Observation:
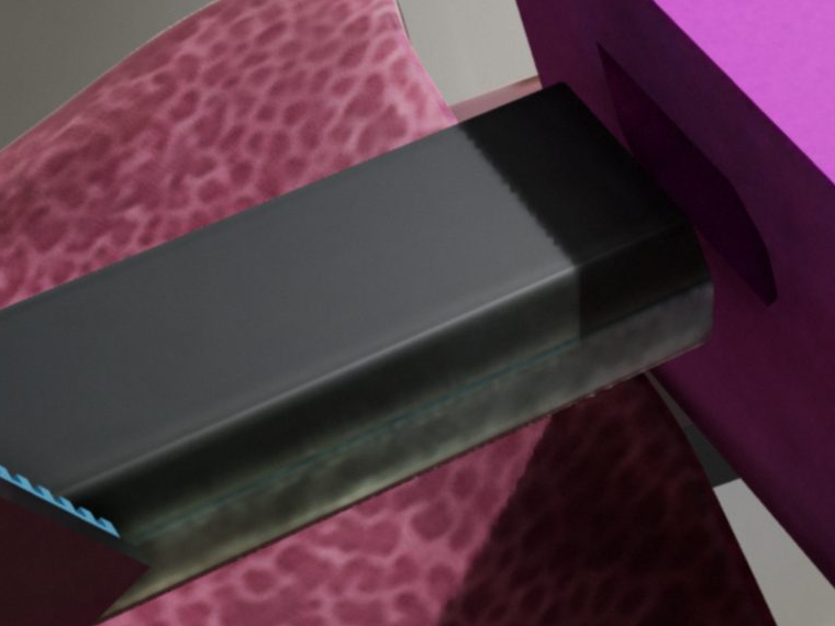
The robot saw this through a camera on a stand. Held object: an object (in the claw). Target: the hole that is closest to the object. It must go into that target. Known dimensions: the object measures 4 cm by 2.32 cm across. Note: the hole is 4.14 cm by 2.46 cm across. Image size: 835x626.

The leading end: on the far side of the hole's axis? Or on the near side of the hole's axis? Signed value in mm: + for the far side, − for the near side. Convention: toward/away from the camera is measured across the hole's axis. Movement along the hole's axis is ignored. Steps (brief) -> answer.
Leading end at (637, 220), hole at (689, 181)
Gap along the axis ≈ 7.7 mm
Pushed straight in, it lands at (682, 193)
Its miss has a component of 12.1 px to the far side
Scale that way ≈ 1.77 px/mm
Offset = 12.1 / 1.77 = 6.8 mm
So: +6.8
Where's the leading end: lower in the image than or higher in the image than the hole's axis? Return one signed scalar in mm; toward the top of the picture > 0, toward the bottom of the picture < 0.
-0.9
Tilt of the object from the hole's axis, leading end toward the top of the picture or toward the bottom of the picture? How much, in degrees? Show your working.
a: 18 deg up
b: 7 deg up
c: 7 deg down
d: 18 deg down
Leading end at (637, 220)
50 mm back along its center line: (319, 359)
If it were straight, that would be at (331, 407)
The difference has a component of 47.1 px toward the top of the picture
At about 7.43 px/mm, that's 47.1 / 7.43 = 6.3 mm
Its rear end leans asin(6.3 / 50) = 7° that way, so its leading end points toward the bottom of the picture
So: c
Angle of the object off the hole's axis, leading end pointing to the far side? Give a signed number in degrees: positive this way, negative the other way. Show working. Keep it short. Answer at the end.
If it were straight, the object would be seen about 77° from end-on
It's seen about 68° from end-on
Its rear end leans 77 - 68 = 9° to the near side, so its leading end points to the far side
So: +9
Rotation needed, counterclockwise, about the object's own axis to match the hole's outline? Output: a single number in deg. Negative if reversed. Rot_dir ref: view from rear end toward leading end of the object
+1
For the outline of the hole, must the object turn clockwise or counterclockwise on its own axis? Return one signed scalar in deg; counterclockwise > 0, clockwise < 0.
+1
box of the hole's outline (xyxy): [597, 41, 776, 305]
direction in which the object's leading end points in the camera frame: [0.84, -0.35, 0.41]
